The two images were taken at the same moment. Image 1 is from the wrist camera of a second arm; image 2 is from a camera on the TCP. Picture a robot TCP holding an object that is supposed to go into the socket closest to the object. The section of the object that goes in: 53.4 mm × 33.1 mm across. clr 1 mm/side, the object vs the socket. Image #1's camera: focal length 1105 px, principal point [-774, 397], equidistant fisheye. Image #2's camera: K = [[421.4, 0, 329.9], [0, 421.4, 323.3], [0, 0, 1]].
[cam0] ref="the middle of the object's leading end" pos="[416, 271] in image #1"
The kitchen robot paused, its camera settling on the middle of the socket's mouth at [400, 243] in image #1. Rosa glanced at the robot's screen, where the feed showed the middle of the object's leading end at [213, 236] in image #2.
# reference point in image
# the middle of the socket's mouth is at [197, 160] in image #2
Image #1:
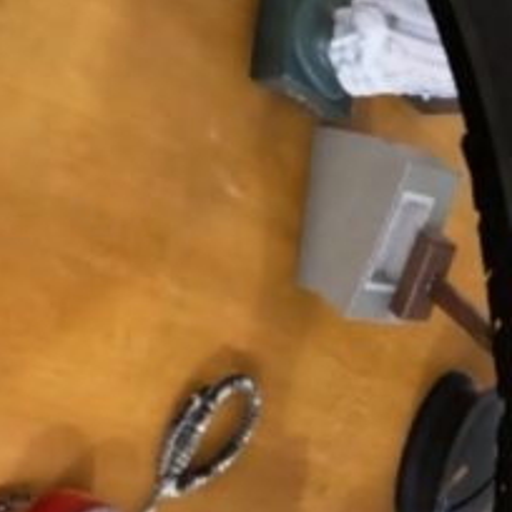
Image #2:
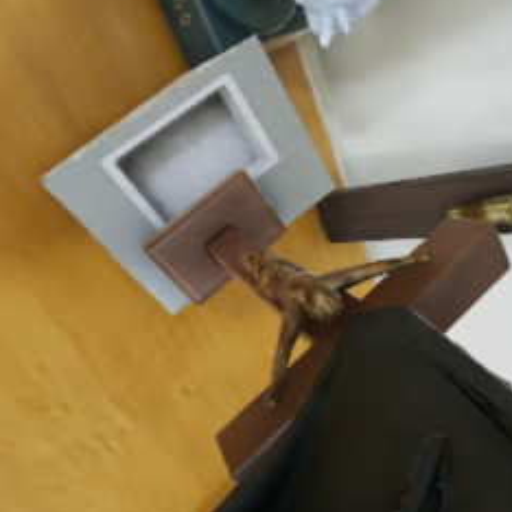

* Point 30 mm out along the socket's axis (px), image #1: [432, 271]
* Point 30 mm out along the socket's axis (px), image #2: [214, 164]

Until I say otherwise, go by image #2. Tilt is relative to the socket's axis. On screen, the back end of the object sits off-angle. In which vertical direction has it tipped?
Up

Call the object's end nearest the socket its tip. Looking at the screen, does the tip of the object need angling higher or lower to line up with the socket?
Higher
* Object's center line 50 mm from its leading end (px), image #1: [466, 317]
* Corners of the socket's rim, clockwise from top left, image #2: [112, 161], [224, 83], [270, 159], [173, 233]
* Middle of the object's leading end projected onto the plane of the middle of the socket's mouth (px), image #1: [412, 268]
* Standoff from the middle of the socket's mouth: 3.5 mm
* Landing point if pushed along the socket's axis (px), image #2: [212, 234]
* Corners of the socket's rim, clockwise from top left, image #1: [403, 197], [430, 204], [396, 286], [368, 282]

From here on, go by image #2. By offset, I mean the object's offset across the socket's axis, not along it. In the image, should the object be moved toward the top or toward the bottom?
Top

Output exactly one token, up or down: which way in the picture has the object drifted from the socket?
down

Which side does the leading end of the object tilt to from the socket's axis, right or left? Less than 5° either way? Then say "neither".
neither

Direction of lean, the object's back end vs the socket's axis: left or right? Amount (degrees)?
Left, 1°
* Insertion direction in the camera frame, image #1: [0.05, -0.60, 0.80]
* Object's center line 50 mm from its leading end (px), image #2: [244, 254]
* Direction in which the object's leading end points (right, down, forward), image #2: [-0.45, -0.30, 0.84]
